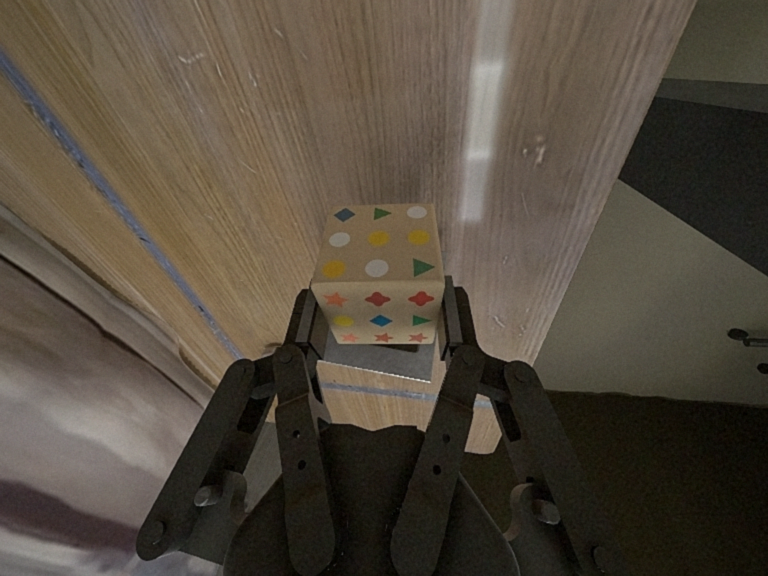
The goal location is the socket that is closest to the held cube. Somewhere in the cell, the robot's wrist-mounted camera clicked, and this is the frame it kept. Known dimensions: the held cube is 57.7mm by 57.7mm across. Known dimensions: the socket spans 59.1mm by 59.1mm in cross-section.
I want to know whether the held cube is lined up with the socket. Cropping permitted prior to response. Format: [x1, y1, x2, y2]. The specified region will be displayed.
[280, 210, 480, 410]
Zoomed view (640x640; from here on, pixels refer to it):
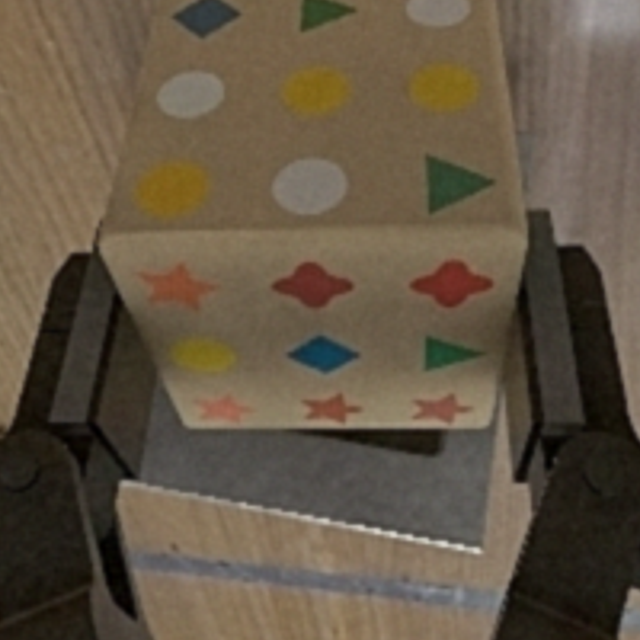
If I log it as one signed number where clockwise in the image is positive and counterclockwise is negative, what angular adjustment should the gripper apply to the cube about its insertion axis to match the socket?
10°
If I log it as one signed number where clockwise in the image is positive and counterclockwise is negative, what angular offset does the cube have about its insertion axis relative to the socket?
-10°
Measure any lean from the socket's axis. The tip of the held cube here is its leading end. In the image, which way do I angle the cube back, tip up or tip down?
Tip up
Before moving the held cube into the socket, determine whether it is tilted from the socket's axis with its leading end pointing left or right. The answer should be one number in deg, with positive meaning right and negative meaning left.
3
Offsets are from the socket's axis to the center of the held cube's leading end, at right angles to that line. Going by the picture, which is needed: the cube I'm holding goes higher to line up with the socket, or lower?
higher
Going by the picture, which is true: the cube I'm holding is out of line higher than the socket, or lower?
lower
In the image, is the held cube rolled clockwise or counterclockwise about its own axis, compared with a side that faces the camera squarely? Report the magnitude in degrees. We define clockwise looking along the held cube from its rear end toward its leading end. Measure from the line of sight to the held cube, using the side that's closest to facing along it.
7° clockwise
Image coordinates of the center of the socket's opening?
(340, 312)
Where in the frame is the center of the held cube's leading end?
(339, 302)
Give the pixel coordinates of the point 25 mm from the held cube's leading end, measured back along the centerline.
(330, 226)
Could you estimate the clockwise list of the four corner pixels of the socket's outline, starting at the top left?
(244, 177), (479, 216), (444, 459), (193, 413)
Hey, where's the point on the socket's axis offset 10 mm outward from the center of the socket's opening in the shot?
(339, 304)
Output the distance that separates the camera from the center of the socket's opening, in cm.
19.9 cm
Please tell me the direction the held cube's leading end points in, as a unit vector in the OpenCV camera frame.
[0.07, 0.60, 0.80]
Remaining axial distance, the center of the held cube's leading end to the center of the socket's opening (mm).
Unclear when looking along the axis: probably 21 to 42 mm. A side view would settle it.
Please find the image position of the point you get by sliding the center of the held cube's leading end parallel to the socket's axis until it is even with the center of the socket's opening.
(341, 324)
